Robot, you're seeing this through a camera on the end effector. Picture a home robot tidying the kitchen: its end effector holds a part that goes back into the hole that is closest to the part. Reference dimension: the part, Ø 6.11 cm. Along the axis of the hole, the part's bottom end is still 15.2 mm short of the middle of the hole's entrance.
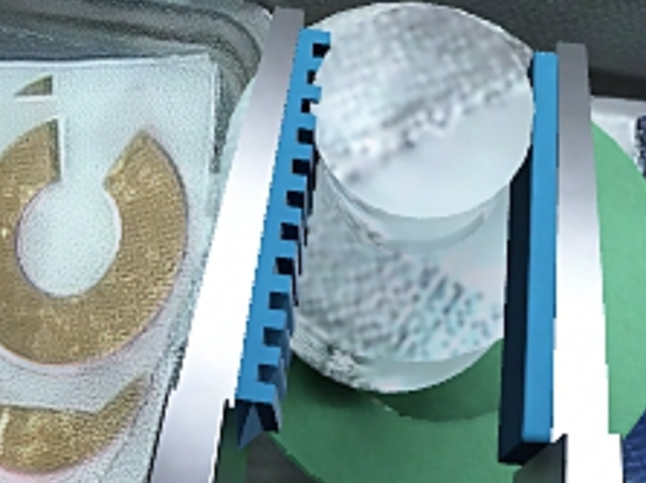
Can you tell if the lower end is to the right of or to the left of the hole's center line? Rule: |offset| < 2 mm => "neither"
Left
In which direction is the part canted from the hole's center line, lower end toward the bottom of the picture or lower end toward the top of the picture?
Up
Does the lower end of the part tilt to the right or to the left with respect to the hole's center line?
Left
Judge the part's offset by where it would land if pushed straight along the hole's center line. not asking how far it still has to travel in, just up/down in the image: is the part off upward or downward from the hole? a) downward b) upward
b
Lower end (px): [389, 260]
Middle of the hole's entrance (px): [443, 288]
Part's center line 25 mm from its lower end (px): [394, 240]
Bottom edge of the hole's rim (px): [442, 422]
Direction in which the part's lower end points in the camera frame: [-0.09, 0.39, 0.91]
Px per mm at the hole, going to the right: 4.1
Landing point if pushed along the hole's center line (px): [401, 273]
